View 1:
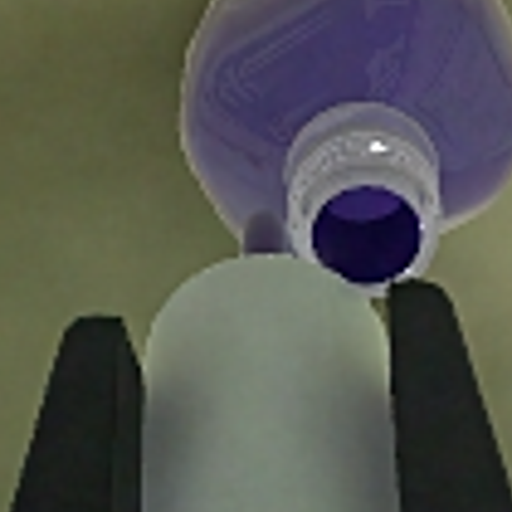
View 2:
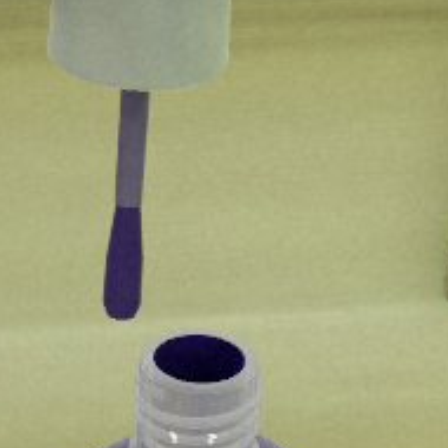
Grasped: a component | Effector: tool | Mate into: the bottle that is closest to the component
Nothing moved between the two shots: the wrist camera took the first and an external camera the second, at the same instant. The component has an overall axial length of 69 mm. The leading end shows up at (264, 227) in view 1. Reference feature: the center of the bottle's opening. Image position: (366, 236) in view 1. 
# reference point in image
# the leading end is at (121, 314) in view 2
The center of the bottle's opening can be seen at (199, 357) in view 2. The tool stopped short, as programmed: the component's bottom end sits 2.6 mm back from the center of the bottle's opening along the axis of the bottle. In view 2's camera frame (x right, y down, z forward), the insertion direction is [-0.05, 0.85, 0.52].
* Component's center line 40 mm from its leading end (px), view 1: (269, 446)
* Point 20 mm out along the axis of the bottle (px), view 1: (376, 352)

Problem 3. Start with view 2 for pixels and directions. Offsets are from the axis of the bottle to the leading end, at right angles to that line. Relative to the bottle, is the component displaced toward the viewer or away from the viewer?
Away from the viewer

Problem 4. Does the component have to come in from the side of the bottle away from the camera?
Yes
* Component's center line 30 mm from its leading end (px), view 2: (139, 34)
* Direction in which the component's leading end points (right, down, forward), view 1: [-0.01, -0.41, 0.91]

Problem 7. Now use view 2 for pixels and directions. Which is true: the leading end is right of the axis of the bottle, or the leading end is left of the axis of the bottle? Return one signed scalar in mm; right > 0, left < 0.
-8.1

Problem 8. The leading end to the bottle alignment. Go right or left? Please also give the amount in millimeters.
Right, 8.1 mm
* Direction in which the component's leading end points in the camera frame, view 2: [-0.08, 0.89, 0.45]

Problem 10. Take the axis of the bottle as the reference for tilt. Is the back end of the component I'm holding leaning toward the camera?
No.
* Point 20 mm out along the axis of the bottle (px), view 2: (208, 182)
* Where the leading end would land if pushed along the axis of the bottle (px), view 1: (264, 213)

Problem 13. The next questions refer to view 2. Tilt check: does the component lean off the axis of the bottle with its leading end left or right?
Left

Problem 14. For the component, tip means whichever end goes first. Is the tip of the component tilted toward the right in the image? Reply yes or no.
no
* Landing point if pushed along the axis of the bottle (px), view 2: (120, 336)

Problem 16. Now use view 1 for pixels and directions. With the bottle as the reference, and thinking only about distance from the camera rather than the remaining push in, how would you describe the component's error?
Closer to the camera than the target

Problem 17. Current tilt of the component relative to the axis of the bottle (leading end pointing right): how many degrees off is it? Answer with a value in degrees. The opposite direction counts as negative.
-1
